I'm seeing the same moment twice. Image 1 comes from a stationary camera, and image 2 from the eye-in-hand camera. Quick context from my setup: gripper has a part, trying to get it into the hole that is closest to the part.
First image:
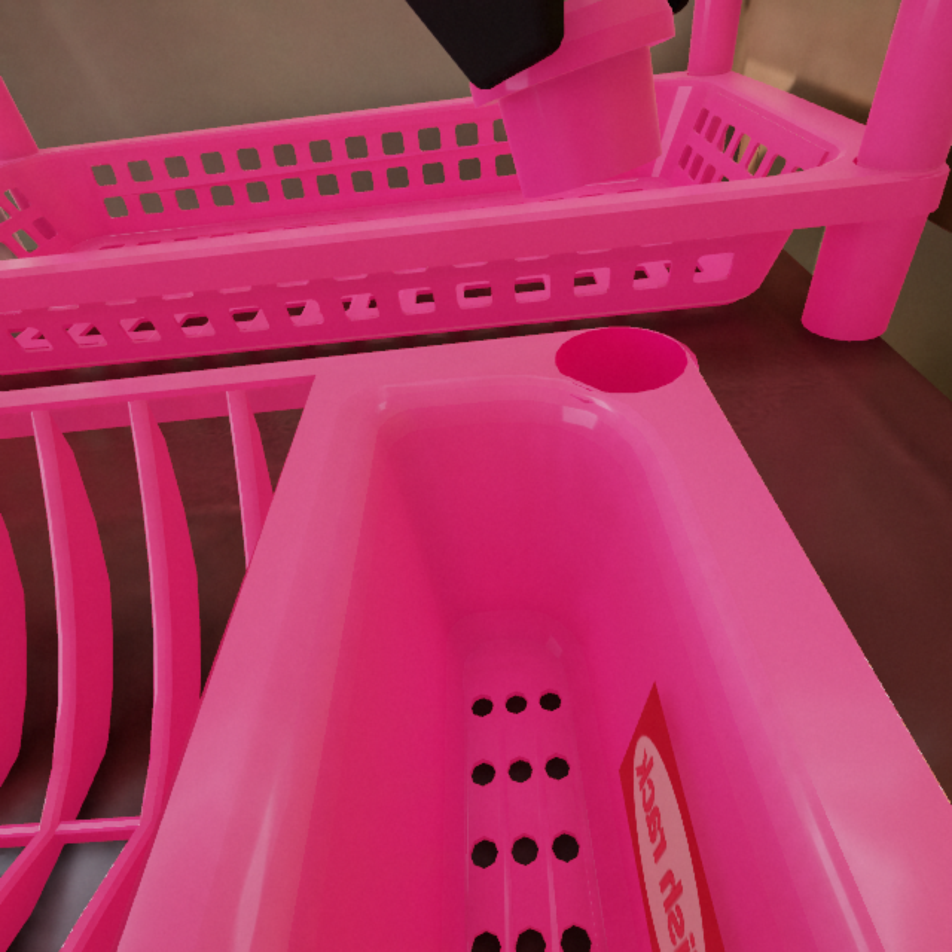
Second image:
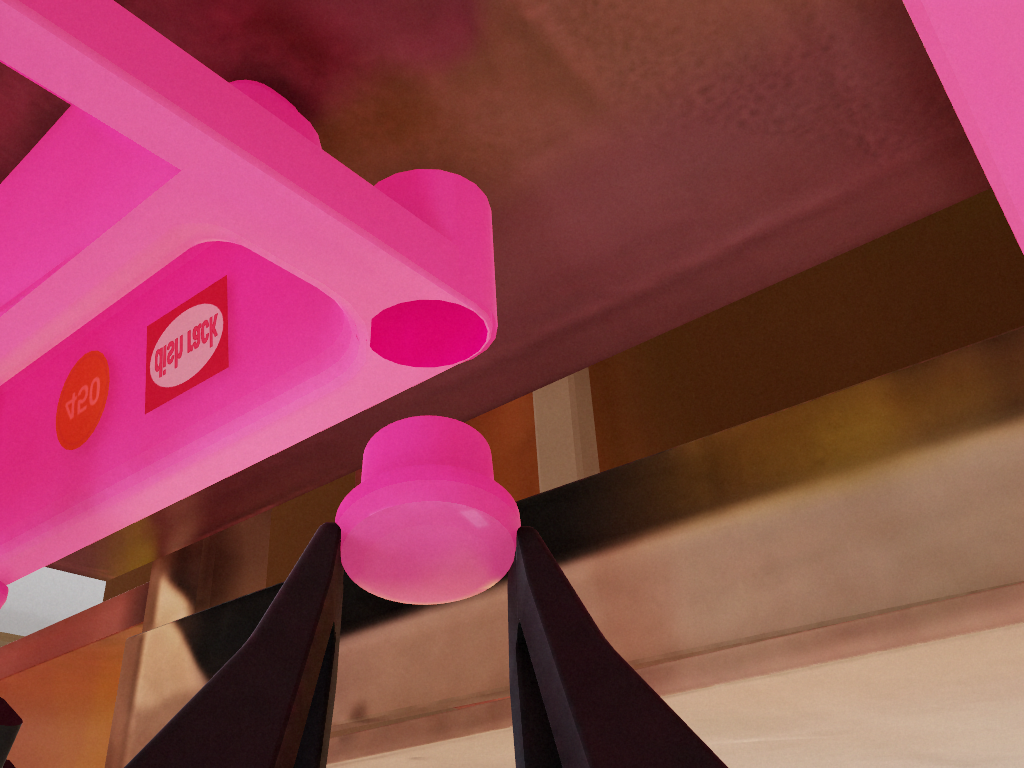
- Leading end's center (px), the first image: [590, 175]
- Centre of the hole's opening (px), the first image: [619, 358]
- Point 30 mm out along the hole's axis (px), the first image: [629, 185]
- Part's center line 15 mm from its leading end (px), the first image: [569, 66]
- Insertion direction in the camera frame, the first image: [0.10, 0.76, 0.65]
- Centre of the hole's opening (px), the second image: [426, 334]
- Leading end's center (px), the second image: [427, 460]
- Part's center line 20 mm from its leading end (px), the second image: [428, 556]
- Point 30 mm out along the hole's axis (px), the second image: [427, 474]
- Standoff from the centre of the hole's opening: 30.8 mm
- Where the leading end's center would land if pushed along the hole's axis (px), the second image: [427, 313]
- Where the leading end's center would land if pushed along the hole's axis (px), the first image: [587, 348]
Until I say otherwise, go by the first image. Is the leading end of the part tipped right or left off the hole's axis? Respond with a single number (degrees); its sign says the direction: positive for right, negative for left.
13.1
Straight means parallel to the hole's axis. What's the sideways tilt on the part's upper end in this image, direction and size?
Left, 13.1°
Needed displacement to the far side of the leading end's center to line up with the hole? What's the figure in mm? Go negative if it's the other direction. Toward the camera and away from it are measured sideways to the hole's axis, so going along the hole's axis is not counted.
-3.9
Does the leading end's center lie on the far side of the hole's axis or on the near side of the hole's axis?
Far side
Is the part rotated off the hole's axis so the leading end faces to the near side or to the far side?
Near side
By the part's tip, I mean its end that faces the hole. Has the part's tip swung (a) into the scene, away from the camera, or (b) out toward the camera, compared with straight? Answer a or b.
b
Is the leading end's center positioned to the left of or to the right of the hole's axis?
Left
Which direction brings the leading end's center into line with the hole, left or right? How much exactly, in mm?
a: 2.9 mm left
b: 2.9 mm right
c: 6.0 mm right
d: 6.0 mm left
c
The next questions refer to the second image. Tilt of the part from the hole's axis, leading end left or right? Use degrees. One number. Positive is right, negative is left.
-0.2
